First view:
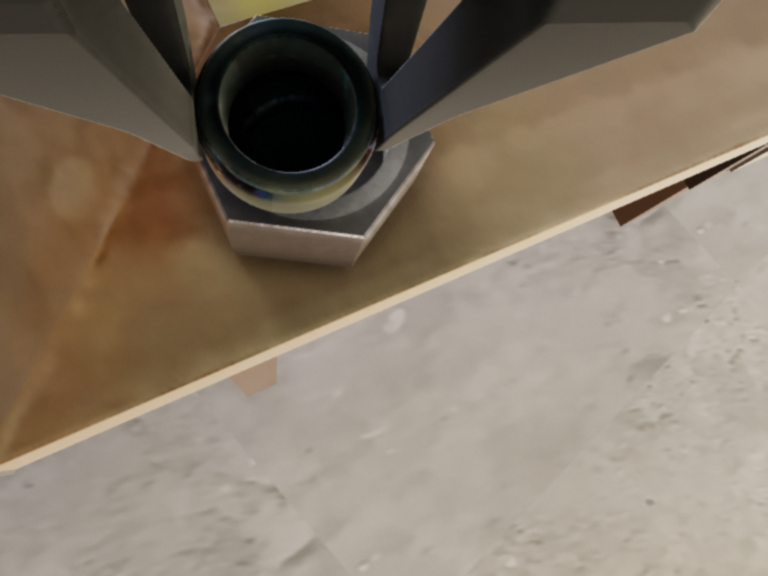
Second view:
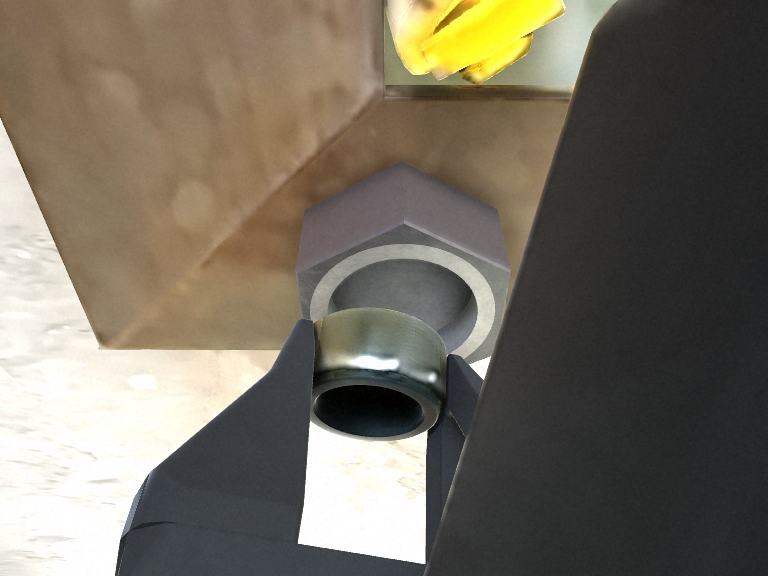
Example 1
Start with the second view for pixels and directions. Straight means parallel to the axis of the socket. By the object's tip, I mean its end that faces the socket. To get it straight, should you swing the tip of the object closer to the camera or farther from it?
farther
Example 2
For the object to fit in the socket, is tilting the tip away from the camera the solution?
Yes
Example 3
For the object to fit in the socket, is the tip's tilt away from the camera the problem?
No
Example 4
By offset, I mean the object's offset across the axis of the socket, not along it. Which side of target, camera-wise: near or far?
Far.
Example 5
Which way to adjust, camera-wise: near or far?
Near.
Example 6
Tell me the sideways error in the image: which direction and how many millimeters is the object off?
Left, 7 mm
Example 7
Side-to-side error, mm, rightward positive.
-7 mm
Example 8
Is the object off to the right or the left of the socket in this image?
The left
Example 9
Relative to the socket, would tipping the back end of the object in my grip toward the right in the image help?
Yes
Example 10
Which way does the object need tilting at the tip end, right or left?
Left
